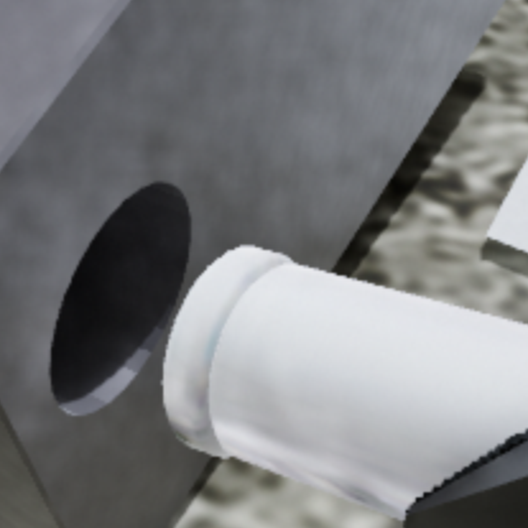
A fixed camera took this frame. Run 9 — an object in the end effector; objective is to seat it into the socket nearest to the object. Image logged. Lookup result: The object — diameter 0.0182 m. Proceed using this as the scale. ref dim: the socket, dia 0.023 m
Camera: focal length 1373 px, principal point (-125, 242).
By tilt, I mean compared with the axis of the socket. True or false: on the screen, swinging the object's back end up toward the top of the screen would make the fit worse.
True
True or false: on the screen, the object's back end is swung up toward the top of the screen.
True
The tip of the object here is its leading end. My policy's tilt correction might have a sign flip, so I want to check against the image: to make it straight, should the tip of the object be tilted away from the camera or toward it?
The tip should be tilted toward the camera.
